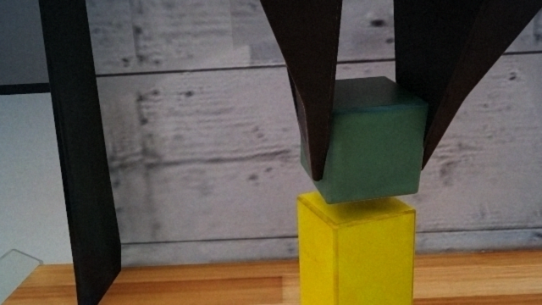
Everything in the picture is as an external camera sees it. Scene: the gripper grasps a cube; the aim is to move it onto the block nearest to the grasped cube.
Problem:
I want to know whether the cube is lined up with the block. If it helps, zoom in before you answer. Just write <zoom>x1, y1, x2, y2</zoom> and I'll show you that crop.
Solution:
<zoom>250, 30, 480, 260</zoom>
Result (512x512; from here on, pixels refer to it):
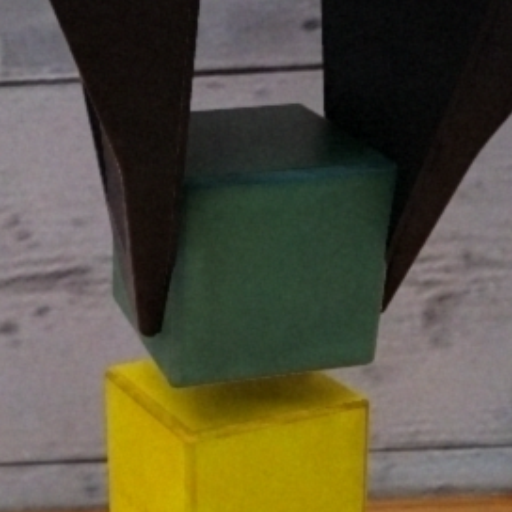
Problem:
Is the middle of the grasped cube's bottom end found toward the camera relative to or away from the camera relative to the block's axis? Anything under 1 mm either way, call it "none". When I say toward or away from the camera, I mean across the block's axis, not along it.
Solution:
none
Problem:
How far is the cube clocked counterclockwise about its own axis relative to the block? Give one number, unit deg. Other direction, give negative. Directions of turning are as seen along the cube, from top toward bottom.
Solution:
-8
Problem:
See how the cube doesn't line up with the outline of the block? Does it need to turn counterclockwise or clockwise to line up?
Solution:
counterclockwise
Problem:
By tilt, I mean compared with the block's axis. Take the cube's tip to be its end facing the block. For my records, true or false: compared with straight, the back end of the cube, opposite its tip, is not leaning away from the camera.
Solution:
True
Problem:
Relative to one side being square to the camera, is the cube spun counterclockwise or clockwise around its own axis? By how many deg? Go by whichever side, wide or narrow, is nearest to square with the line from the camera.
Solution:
counterclockwise, 23 deg
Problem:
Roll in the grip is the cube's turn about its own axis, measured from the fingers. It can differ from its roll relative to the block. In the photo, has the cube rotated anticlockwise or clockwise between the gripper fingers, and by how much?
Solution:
It has rotated 3° anticlockwise between the fingers.
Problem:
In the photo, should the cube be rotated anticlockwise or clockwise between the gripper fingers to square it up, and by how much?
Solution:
It should be rotated 3° clockwise between the fingers.
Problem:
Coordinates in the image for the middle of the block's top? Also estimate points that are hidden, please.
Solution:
(230, 380)
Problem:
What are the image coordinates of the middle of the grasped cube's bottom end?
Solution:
(235, 331)
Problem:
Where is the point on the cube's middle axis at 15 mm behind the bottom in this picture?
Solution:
(241, 234)
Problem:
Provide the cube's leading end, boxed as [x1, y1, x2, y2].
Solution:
[110, 279, 377, 393]
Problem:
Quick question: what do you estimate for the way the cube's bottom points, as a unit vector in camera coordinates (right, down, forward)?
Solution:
[0.01, 0.91, 0.41]
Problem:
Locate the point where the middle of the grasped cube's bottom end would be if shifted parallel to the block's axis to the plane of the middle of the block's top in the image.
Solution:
(235, 380)
